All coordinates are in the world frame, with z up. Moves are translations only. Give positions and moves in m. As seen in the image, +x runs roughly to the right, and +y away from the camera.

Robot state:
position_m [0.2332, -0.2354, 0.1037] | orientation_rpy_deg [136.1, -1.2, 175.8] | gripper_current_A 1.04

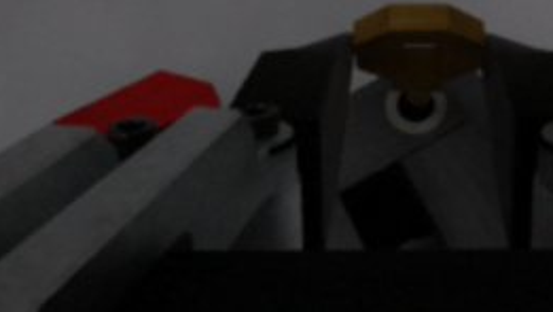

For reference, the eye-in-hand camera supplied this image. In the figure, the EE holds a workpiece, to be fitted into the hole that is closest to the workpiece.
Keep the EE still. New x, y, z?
[0.2332, -0.2354, 0.1037]
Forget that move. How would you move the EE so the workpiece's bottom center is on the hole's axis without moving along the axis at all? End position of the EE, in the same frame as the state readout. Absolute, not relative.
[0.2324, -0.2357, 0.1037]
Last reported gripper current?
1.04 A
